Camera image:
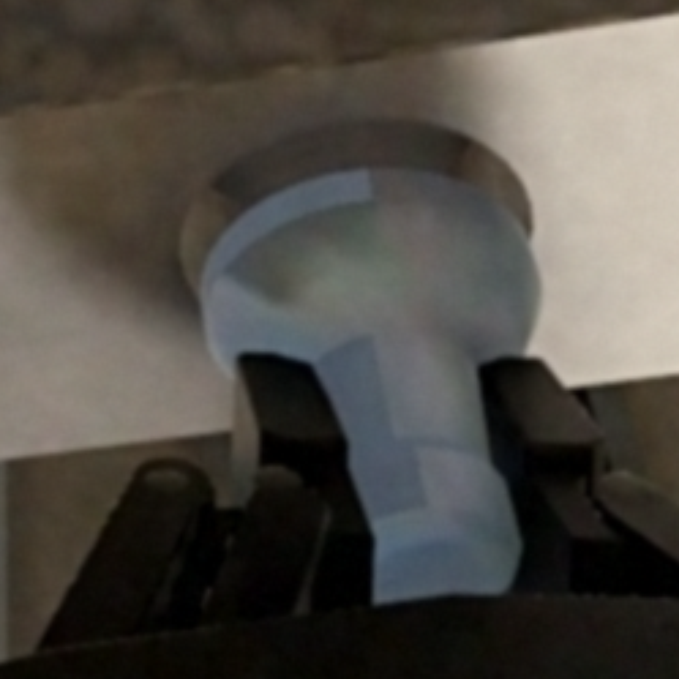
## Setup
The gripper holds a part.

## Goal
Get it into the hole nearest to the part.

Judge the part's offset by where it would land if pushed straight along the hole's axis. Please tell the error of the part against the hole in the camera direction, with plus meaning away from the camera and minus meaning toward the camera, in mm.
+3.8 mm
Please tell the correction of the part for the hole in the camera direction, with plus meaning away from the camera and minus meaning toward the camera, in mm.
-3.8 mm
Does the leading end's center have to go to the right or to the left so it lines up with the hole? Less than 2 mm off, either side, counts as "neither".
neither
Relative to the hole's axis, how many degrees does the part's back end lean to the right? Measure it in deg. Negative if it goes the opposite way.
0
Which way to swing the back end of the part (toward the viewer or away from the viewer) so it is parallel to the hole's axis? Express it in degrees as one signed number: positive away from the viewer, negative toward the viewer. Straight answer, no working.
0
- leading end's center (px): (366, 283)
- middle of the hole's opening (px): (355, 241)
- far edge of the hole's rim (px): (378, 349)
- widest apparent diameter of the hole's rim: 355 px
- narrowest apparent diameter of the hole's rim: 232 px
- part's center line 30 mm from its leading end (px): (422, 544)
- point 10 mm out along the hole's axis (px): (372, 318)
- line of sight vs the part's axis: 51 deg
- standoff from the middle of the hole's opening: 2.7 mm
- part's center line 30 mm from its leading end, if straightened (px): (421, 545)
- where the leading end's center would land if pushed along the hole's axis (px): (362, 263)
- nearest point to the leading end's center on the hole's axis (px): (359, 260)
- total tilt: 0 deg
